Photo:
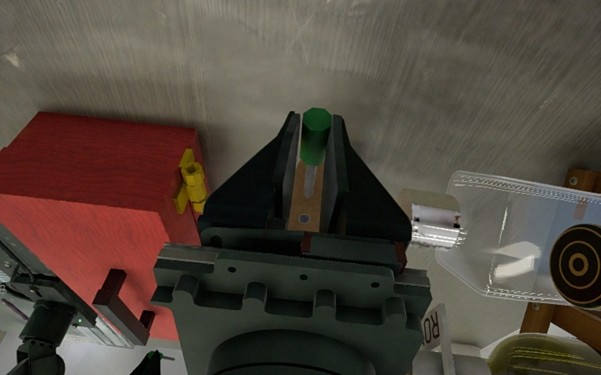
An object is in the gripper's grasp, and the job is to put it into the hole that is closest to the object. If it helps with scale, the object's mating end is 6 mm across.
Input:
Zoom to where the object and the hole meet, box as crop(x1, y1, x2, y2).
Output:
crop(250, 140, 350, 240)
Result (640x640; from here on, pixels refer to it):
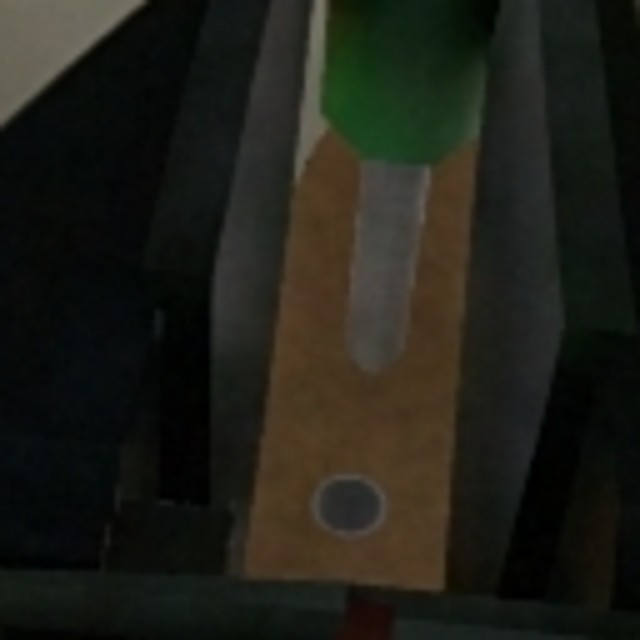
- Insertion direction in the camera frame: [-0.06, 0.63, 0.77]
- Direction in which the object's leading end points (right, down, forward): [-0.04, 0.48, 0.87]
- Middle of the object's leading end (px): (371, 360)
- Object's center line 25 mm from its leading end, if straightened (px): (392, 198)
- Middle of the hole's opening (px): (349, 505)
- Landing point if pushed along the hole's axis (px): (359, 455)
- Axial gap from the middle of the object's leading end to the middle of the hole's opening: 17 mm
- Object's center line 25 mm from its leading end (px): (387, 236)
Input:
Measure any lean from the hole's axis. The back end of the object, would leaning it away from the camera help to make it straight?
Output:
Yes
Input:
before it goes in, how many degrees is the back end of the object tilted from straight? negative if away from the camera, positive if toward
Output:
+10°
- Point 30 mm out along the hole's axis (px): (370, 330)
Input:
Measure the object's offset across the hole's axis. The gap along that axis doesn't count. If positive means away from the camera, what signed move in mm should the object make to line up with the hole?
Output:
-7 mm
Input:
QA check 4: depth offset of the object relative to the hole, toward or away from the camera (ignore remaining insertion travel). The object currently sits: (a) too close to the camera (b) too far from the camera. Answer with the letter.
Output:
b
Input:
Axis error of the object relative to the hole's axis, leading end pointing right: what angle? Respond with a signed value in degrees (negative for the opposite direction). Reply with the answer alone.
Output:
0
